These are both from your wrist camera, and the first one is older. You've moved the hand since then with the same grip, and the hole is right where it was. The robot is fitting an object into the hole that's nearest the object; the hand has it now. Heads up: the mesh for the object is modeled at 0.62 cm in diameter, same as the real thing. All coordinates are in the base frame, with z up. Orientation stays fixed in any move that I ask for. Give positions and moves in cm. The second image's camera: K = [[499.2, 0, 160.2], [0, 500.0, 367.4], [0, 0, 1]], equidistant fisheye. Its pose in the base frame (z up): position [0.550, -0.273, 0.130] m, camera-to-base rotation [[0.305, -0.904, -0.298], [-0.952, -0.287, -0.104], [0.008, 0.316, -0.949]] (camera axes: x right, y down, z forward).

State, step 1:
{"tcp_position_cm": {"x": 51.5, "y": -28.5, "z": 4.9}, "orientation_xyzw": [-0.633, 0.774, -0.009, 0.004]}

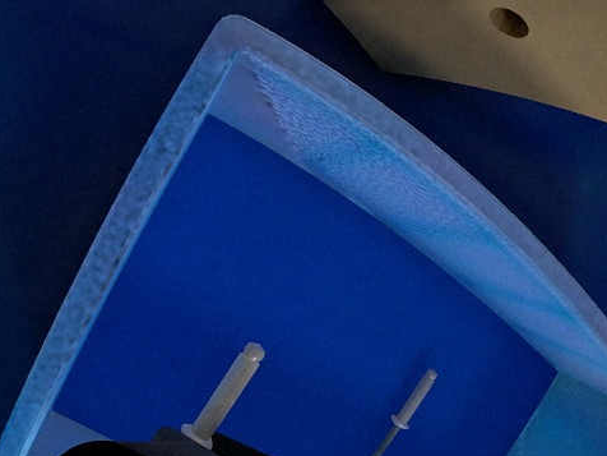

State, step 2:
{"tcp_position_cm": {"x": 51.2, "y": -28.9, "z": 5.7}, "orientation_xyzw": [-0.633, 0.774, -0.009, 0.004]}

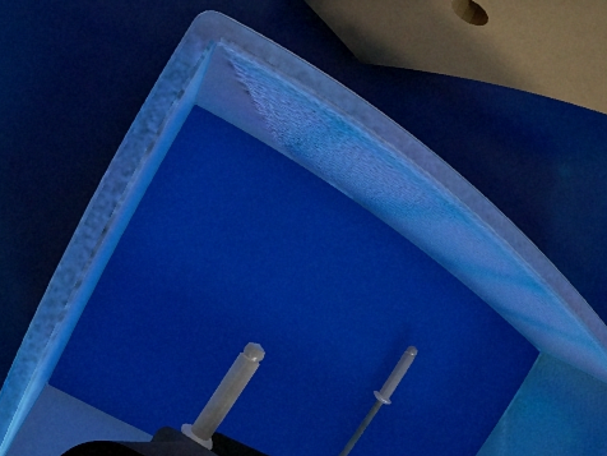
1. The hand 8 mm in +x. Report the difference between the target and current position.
{"x": 0.8, "y": 0.0, "z": 0.0}
